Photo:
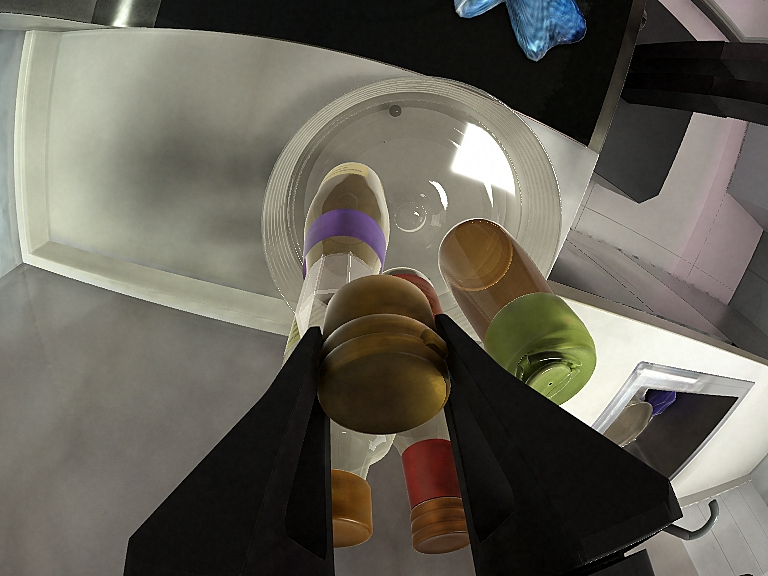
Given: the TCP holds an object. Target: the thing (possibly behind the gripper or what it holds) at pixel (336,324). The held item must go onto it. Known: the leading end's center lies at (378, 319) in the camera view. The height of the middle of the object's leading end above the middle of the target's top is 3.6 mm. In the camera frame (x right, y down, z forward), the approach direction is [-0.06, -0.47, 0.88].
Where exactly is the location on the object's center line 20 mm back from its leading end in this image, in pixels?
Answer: (381, 362)
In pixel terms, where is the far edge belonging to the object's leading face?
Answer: (376, 358)
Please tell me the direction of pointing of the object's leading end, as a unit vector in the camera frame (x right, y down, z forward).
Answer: [-0.06, -0.53, 0.85]
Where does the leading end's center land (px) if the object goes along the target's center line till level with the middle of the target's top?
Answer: (377, 313)
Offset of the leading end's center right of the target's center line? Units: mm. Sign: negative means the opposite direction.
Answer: 13.5
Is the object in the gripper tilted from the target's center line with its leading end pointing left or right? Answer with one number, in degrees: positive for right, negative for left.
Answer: 0
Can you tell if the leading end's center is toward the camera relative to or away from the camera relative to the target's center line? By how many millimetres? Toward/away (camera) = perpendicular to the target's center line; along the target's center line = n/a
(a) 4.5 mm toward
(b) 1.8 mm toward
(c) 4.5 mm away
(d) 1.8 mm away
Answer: a
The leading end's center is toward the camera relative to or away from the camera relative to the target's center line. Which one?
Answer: toward
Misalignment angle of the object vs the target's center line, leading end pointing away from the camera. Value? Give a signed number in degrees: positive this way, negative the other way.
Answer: -4
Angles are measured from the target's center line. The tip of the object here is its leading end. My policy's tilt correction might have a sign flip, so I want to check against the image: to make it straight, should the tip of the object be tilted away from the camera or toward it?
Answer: The tip should be tilted away from the camera.
